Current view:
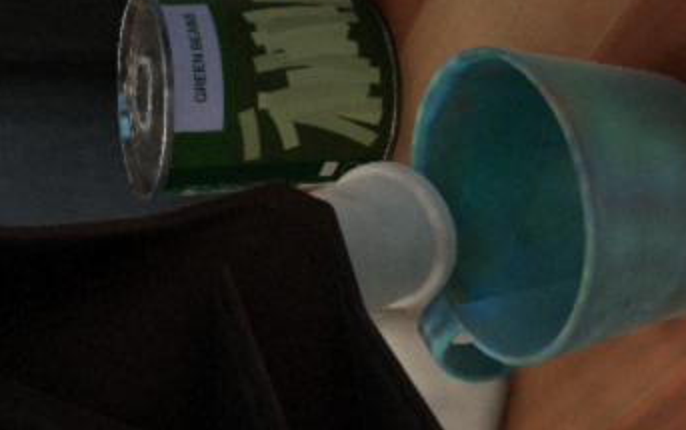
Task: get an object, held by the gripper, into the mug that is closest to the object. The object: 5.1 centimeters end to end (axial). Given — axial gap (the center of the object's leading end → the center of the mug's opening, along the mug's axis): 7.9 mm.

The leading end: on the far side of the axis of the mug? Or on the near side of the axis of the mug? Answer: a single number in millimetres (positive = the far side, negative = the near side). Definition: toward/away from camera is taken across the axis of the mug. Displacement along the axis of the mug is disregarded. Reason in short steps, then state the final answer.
Leading end at (393, 231), mug at (485, 201)
Gap along the axis ≈ 7.9 mm
Pushed straight in, it lands at (427, 228)
Its miss has a component of 61.7 px to the far side
Scale that way ≈ 2.61 px/mm
Offset = 61.7 / 2.61 = 23.6 mm
Final answer: +23.6
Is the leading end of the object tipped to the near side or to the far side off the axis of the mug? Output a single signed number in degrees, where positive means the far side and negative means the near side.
+30
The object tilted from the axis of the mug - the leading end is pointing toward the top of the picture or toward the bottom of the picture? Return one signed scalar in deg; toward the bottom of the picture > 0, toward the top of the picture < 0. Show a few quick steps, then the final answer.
Leading end at (393, 231)
10 mm back along its center line: (367, 241)
If it were straight, that would be at (350, 234)
The difference has a component of 7.7 px toward the bottom of the picture
At about 5.08 px/mm, that's 7.7 / 5.08 = 1.5 mm
Its rear end leans asin(1.5 / 10) = 9° that way, so its leading end points toward the top of the picture
Final answer: -9
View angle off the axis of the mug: 58 degrees
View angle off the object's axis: 34 degrees
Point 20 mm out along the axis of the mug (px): (390, 207)
